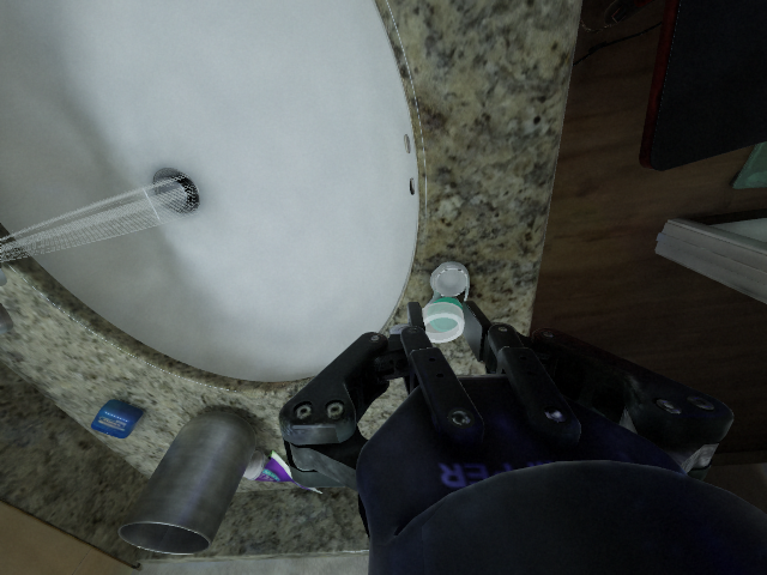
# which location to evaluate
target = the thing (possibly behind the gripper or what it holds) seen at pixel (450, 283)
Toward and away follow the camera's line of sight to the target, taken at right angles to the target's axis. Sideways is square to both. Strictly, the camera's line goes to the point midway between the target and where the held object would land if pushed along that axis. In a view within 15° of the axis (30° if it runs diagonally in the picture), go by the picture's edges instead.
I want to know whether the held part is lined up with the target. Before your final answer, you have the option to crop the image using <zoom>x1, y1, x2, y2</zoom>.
<zoom>360, 240, 510, 390</zoom>
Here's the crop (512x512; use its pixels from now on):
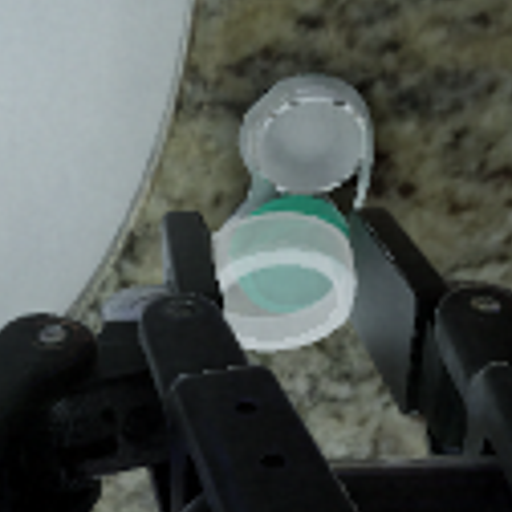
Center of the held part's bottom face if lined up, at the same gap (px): [358, 259]
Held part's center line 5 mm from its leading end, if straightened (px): [275, 285]
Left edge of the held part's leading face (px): [193, 289]
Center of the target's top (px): [309, 147]
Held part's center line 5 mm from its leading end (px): [274, 288]
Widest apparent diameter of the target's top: 118 px
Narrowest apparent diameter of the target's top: 96 px
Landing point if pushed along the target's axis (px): [237, 156]
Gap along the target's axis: 43.9 mm
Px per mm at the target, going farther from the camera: 3.6
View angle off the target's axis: 33 degrees
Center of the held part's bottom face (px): [270, 269]
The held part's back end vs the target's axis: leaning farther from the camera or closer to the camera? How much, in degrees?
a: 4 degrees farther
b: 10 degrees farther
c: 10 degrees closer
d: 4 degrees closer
b
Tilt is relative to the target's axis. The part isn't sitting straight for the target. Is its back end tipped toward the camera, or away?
Away
